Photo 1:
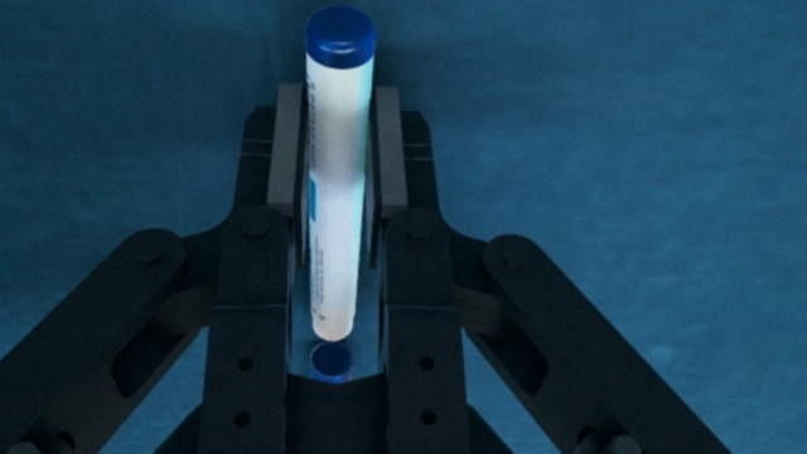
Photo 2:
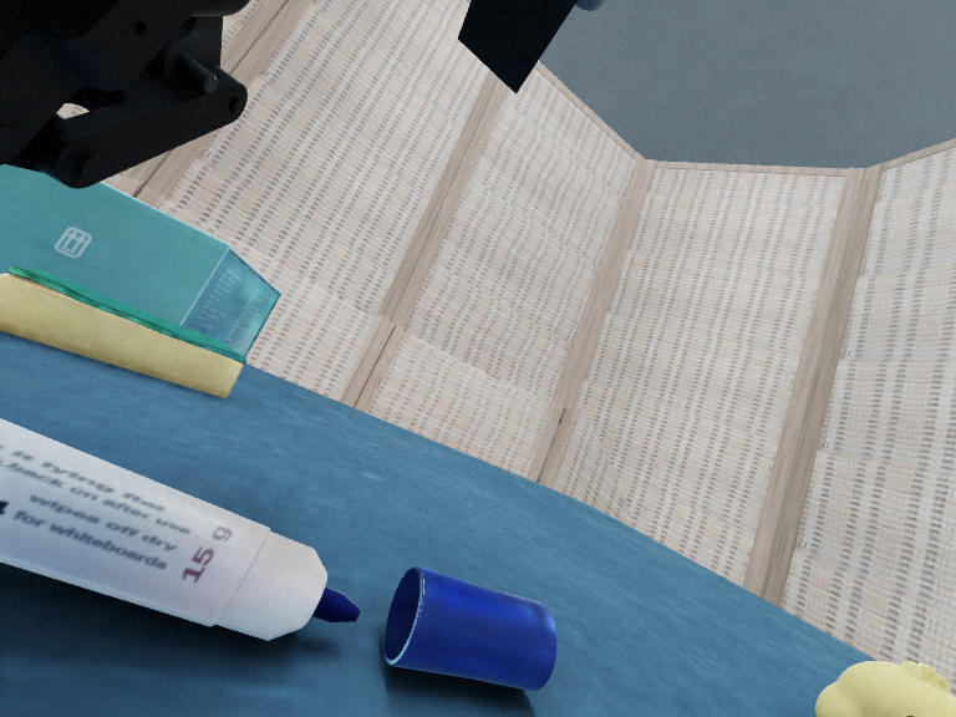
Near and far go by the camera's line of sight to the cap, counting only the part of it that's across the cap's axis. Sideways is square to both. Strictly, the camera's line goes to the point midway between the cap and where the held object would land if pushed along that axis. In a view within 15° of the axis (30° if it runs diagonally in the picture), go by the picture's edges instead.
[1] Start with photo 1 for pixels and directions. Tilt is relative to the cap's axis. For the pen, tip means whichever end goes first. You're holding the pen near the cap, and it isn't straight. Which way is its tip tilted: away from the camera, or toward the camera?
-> away
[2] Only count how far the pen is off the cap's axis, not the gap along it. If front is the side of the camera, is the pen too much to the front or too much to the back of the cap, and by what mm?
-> Too much to the back, 2.4 mm.
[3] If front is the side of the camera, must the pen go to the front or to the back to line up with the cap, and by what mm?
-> To the front, 2.4 mm.
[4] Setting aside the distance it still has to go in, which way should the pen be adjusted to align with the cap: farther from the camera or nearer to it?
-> Nearer
